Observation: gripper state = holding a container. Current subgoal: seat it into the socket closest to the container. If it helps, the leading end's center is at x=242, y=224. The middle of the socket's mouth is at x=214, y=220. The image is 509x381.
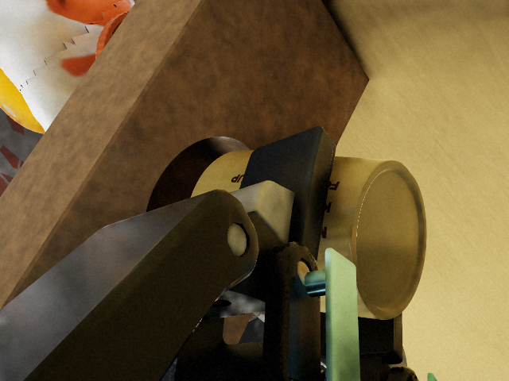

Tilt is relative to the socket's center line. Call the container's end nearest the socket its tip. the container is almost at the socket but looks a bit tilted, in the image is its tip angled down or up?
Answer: its tip is angled down.
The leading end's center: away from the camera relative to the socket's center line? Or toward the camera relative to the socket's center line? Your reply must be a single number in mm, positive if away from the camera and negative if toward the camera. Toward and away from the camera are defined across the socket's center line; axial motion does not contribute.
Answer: +5.9
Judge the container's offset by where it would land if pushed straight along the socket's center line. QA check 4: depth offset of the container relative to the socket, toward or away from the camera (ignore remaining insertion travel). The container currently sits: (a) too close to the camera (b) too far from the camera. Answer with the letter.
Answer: b
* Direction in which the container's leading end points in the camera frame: [-0.71, 0.01, 0.70]
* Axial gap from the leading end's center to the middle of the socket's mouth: 6.6 mm
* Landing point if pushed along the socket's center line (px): x=228, y=220
